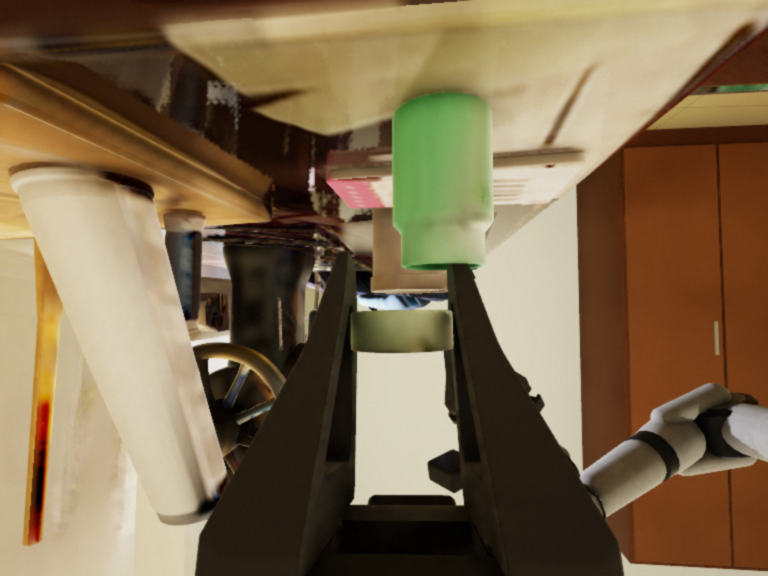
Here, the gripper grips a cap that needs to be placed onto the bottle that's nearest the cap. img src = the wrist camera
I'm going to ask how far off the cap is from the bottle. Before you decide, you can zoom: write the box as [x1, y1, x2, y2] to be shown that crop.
[230, 150, 540, 460]
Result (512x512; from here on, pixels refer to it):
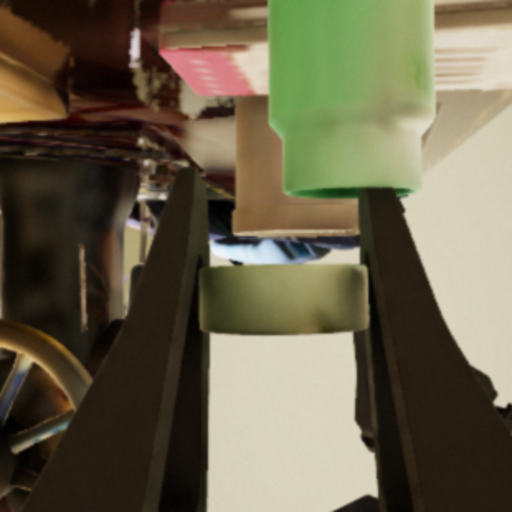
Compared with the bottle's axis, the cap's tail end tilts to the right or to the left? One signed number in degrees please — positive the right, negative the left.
1
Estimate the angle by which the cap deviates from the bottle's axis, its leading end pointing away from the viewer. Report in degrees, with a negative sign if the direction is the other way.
2
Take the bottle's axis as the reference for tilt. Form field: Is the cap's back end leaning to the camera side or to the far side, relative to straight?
The back end leans 2° to the camera side.
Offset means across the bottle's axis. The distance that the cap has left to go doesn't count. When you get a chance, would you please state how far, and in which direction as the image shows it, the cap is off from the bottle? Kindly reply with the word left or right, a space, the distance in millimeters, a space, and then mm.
left 12.3 mm
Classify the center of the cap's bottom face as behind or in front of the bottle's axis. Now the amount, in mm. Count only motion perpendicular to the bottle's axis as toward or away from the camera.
Hard to tell from this view: probably between 11.0 mm in front and 2.0 mm behind. A closer look or another angle would help.
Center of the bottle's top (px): [351, 193]
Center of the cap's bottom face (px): [282, 266]
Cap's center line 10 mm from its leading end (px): [284, 323]
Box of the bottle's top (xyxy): [282, 186, 421, 199]
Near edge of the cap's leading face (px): [277, 263]
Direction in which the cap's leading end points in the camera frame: [-0.02, -1.00, 0.08]
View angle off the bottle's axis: 85°
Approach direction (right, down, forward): [0.00, -1.00, 0.04]
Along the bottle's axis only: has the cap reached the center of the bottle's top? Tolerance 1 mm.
No
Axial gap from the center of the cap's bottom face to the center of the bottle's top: 13.1 mm
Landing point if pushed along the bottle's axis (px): [282, 192]
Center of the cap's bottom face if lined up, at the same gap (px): [352, 265]
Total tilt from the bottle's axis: 3°
